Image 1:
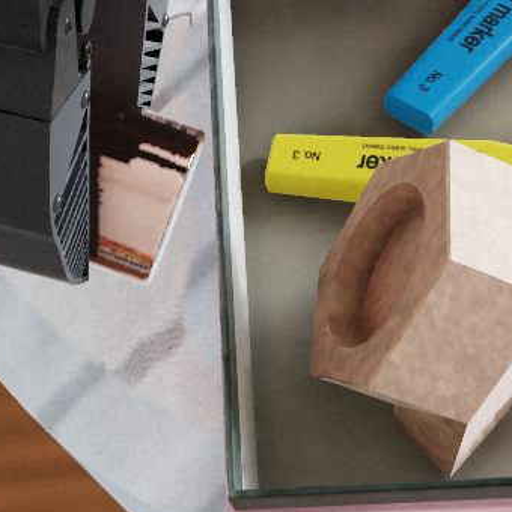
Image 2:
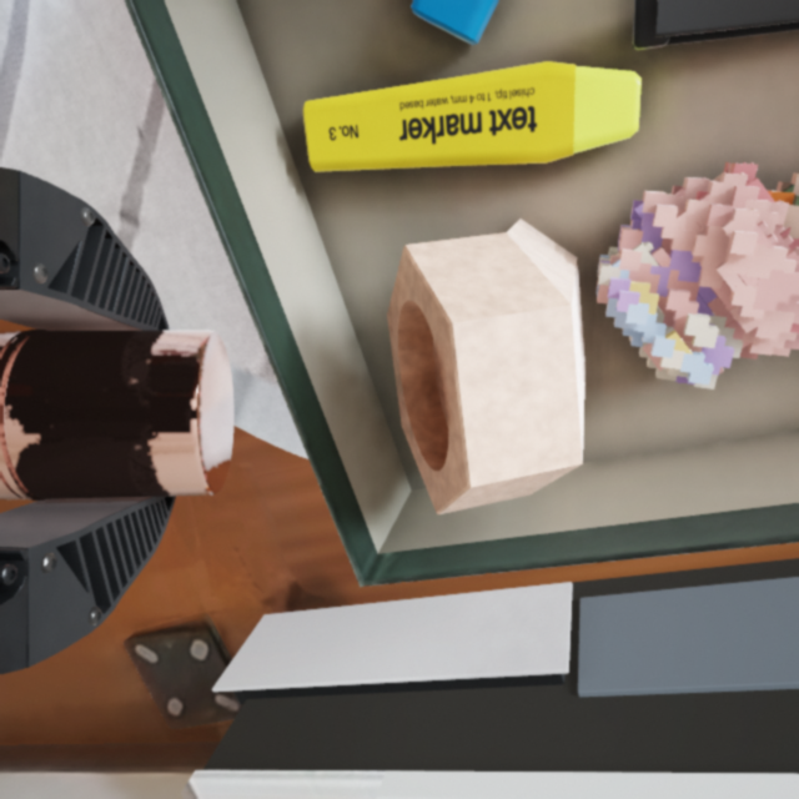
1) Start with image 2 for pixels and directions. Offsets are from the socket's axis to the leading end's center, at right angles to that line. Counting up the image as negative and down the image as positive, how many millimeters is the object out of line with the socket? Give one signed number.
-2 mm
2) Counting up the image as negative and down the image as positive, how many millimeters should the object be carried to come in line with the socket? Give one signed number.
+2 mm
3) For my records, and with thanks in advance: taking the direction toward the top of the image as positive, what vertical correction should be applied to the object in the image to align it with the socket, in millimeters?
-2 mm
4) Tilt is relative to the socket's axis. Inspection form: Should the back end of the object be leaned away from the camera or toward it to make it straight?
The back end should be leaned 7.6° toward the camera.
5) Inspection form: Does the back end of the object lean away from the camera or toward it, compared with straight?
The back end leans 7.6° away from the camera.
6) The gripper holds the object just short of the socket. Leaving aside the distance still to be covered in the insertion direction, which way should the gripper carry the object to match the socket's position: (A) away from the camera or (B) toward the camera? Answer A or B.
B
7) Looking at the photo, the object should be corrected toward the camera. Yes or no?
Yes
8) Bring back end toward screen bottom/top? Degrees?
Toward screen bottom, 9.1°
